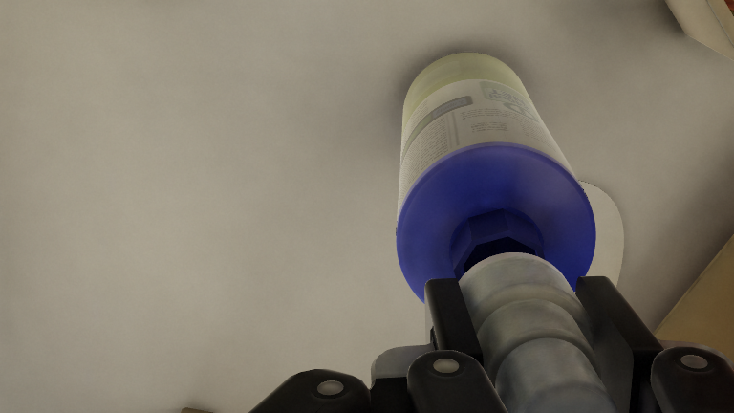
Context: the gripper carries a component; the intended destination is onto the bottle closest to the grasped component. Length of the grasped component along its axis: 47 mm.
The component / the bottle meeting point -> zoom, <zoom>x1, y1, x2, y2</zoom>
<zoom>380, 93, 700, 413</zoom>
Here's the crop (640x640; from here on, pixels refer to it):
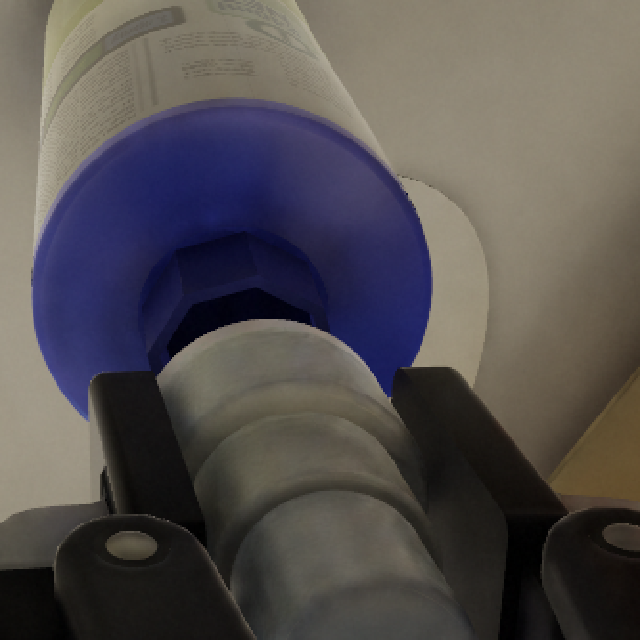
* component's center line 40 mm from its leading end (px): [348, 626]
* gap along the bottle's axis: 12.6 mm

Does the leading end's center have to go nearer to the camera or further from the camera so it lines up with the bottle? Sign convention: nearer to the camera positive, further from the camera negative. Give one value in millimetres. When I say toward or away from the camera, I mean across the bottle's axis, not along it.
2.5

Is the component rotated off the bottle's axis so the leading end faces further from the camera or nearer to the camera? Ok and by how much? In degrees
further, 5°

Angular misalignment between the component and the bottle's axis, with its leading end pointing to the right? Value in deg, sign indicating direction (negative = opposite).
-5

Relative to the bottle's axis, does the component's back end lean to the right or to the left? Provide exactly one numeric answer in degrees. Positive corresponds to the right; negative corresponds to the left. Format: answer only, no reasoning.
5
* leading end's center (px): [260, 437]
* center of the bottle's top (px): [243, 364]
